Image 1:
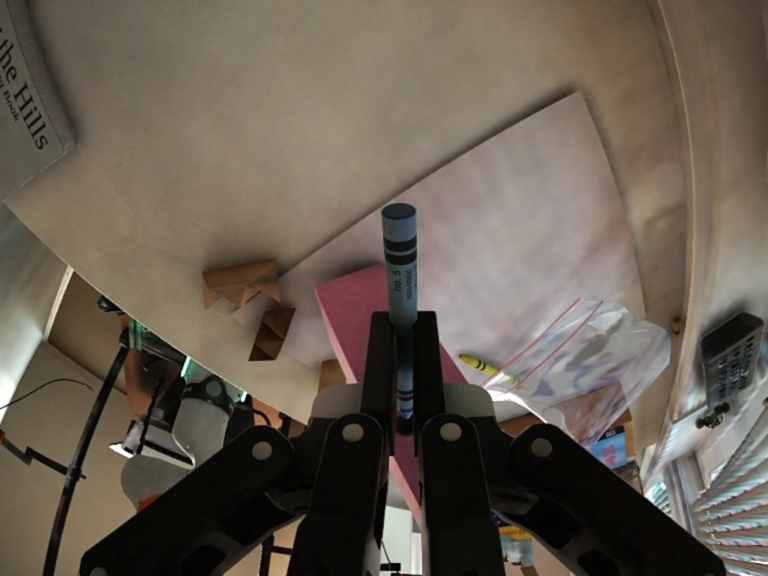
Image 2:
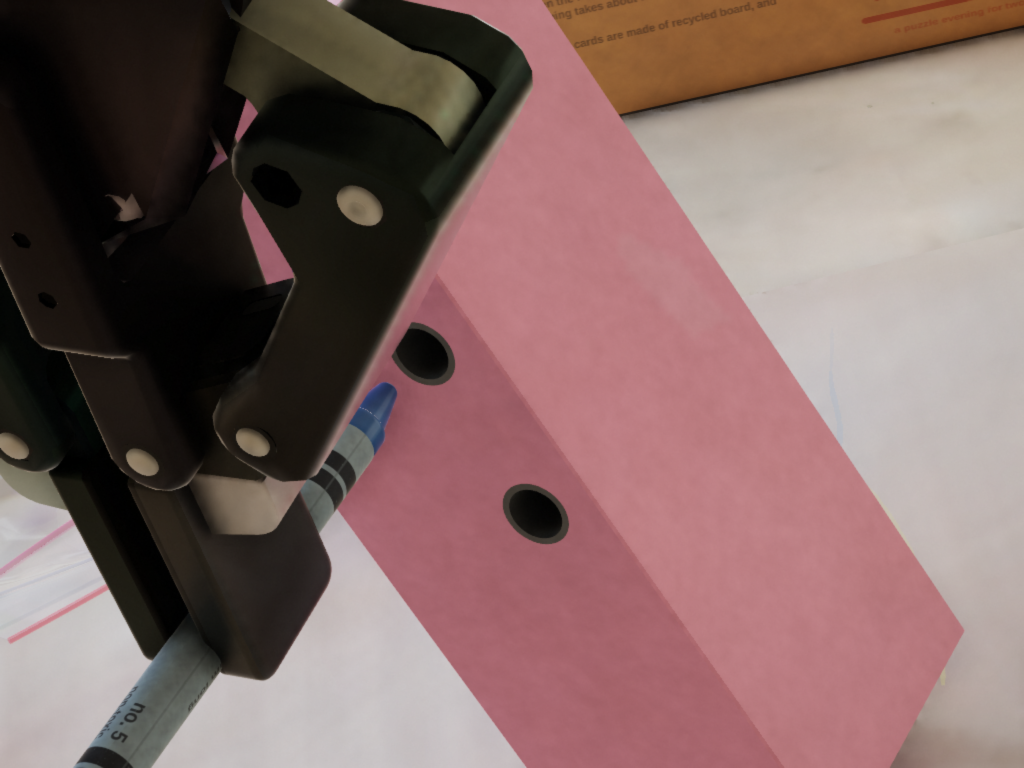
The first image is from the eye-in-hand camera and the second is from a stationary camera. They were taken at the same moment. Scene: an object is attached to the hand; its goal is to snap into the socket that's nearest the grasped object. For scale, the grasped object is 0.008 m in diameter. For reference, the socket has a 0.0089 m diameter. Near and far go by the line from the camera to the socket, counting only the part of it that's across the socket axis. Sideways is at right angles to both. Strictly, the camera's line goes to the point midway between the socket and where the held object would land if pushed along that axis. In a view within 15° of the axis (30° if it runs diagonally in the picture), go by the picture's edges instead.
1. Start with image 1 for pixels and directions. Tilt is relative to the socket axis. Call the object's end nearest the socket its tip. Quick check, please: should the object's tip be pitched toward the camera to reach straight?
No
